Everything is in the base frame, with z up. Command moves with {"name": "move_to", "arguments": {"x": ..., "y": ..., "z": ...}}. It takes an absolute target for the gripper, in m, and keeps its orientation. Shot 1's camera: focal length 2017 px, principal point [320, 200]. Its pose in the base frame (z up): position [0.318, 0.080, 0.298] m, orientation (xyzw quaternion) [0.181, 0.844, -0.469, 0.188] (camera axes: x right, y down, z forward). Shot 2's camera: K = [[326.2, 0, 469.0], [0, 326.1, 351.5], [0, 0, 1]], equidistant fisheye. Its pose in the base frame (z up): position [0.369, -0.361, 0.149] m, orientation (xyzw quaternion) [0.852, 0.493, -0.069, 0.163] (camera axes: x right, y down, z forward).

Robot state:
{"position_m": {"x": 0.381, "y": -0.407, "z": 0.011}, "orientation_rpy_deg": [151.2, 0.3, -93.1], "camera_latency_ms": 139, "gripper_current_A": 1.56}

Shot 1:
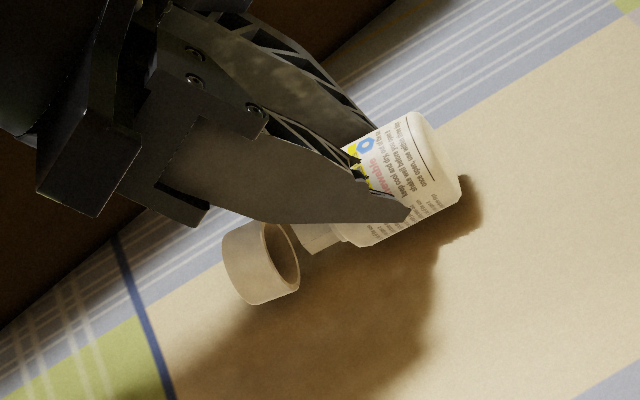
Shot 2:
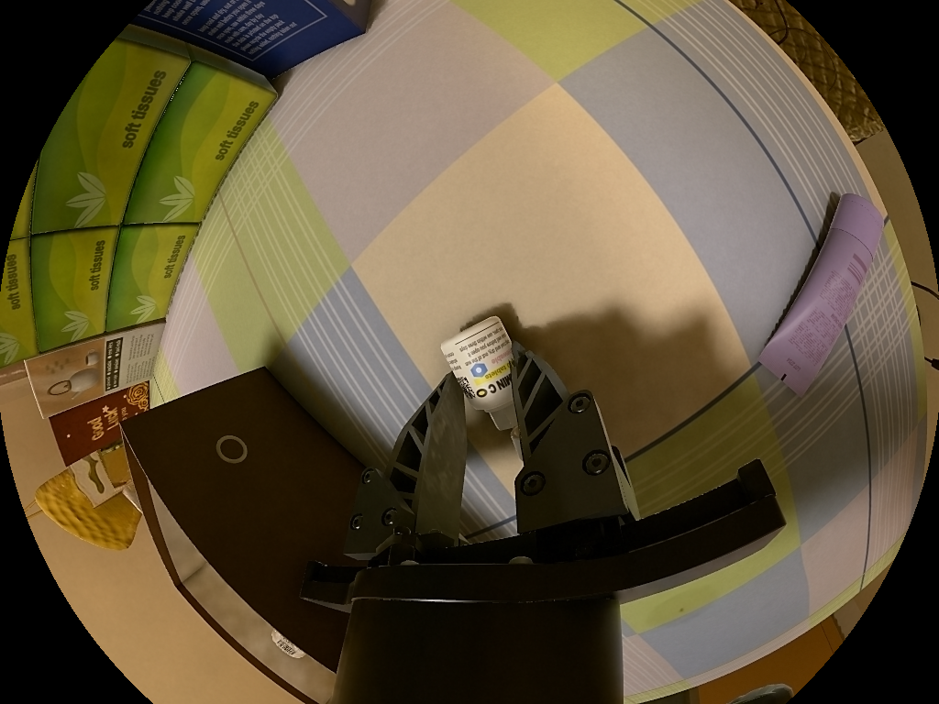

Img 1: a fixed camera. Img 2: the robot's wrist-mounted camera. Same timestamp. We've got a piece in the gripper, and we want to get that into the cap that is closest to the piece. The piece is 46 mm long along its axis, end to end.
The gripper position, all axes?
{"x": 0.381, "y": -0.407, "z": 0.011}
